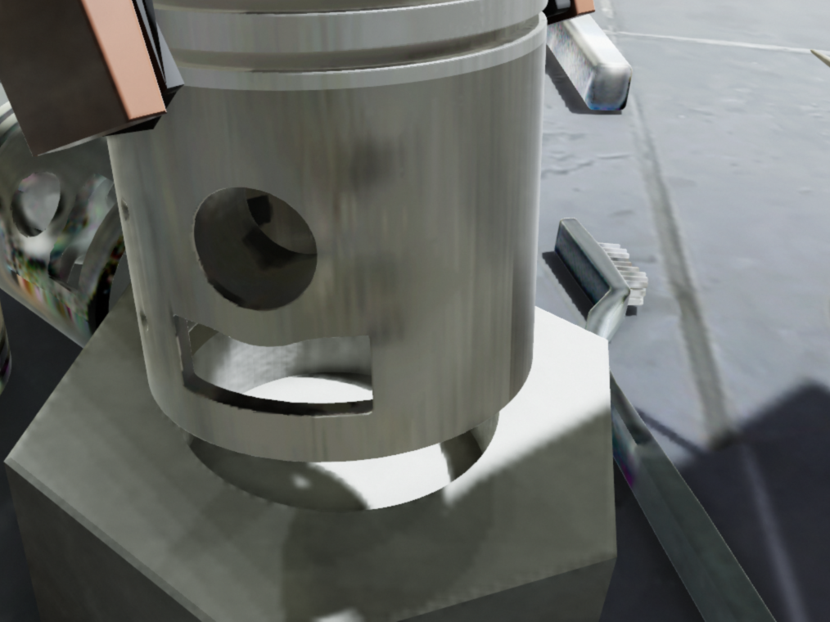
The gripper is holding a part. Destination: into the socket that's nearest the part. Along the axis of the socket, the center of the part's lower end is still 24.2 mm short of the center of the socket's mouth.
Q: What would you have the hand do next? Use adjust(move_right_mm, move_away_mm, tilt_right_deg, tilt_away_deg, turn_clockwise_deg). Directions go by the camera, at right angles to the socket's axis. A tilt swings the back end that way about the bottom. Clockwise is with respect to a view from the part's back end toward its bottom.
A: adjust(-0.2, 19.1, 5, -8, 0)
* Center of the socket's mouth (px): [339, 391]
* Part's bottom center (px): [342, 349]
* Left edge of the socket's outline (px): [177, 386]
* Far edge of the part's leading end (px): [347, 269]
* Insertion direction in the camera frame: [-0.07, 0.82, 0.57]
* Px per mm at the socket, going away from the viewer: 3.6
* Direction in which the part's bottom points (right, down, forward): [0.02, 0.89, 0.46]
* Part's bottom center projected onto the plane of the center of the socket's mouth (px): [338, 466]
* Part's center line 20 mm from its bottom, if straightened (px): [346, 235]
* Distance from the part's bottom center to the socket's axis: 19 mm
